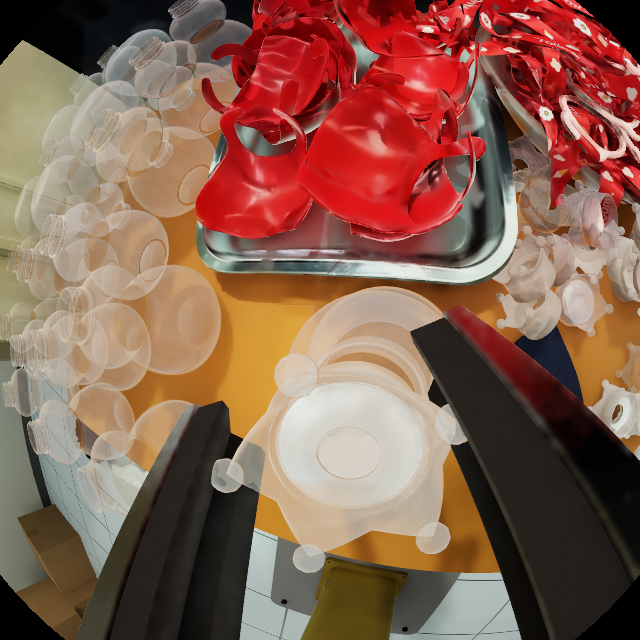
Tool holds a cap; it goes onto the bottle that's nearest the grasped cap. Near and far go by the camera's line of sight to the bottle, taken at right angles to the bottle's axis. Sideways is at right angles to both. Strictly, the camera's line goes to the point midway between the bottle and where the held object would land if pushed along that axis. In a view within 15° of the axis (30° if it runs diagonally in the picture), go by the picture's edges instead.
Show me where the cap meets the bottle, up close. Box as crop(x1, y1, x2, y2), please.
crop(190, 300, 450, 560)
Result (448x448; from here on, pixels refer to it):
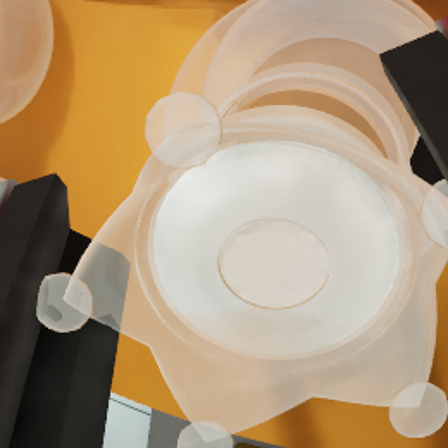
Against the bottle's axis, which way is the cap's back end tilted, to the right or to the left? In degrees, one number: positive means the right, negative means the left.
8
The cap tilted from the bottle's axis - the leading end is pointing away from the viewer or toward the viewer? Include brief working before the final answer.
Leading end at [281, 221]
30 mm back along its center line: [260, 337]
If it were straight, that would be at [230, 313]
The difference has a component of 9.1 px away from the viewer
At about 7.58 px/mm, that's 9.1 / 7.58 = 1.2 mm
Its back end leans asin(1.2 / 30) = 2° that way, so its leading end points toward the viewer
Final answer: toward
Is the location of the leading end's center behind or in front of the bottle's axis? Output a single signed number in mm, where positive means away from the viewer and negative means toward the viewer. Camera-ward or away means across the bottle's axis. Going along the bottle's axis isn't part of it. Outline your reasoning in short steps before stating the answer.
Leading end at [281, 221], bottle at [292, 188]
Gap along the axis ≈ 3.6 mm
Pushed straight on, it lands at [285, 213]
Its miss has a component of 26.1 px away from the viewer
Scale that way ≈ 5.63 px/mm
Offset = 26.1 / 5.63 = 4.6 mm
Final answer: 4.6
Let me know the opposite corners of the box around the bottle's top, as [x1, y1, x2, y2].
[188, 78, 403, 285]
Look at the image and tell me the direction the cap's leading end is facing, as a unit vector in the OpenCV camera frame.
[0.18, -0.06, 0.98]
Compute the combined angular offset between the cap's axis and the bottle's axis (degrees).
8
